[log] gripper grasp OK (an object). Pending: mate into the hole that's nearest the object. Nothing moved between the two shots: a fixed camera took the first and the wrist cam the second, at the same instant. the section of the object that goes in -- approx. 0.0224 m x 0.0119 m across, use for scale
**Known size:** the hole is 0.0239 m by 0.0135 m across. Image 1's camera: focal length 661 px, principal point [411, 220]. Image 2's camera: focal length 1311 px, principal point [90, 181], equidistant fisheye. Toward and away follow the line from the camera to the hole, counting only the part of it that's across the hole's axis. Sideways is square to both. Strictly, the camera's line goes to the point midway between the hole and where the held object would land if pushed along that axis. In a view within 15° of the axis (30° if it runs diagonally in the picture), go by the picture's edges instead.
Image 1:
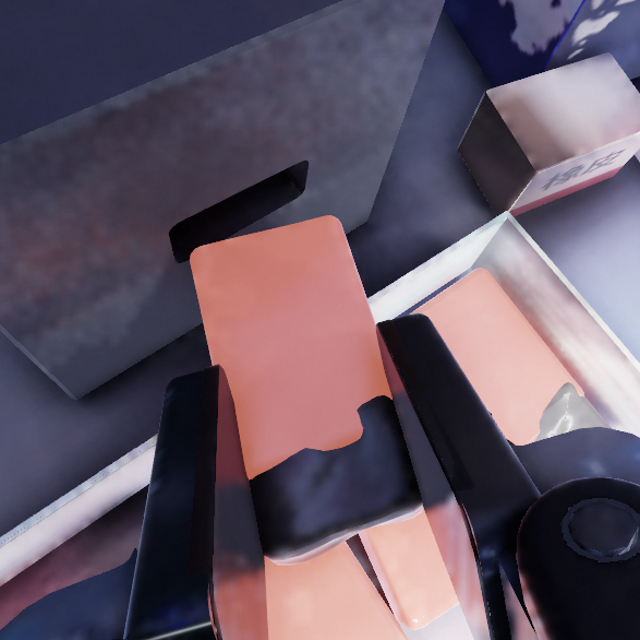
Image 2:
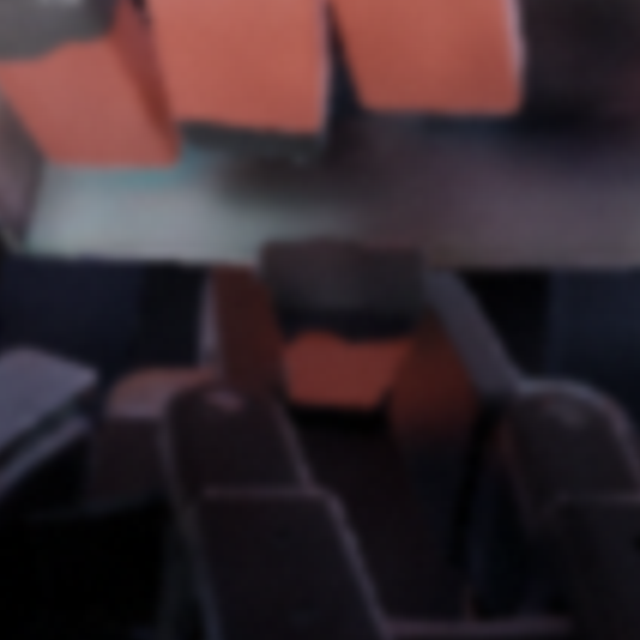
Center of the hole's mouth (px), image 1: [243, 209]
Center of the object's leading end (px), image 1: [268, 243]
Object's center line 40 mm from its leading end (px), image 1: [343, 511]
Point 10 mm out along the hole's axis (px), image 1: [280, 259]
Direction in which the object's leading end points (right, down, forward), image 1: [-0.33, -0.83, 0.45]
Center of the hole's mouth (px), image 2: [314, 391]
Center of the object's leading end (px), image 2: [304, 370]
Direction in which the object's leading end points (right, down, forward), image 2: [0.04, 0.40, 0.91]
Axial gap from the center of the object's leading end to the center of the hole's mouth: 6.5 mm
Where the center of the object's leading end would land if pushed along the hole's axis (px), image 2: [314, 386]
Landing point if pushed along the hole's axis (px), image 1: [244, 211]

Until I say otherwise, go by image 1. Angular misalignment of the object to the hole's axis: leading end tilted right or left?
Right

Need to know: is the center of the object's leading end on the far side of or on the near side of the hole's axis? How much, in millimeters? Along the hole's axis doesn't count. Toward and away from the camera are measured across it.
Far side, 0.8 mm

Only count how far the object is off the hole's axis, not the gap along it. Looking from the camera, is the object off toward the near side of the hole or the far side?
Far side

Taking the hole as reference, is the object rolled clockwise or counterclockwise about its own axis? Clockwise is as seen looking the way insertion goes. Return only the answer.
Counterclockwise

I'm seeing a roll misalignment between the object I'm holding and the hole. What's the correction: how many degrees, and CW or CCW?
7.4° CW

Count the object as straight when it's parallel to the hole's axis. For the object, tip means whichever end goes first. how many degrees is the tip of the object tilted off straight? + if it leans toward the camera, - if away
-10.7°

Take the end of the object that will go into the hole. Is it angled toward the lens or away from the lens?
Away from the lens

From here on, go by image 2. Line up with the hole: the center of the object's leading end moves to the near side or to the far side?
Near side

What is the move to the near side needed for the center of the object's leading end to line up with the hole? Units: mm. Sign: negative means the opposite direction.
0.8
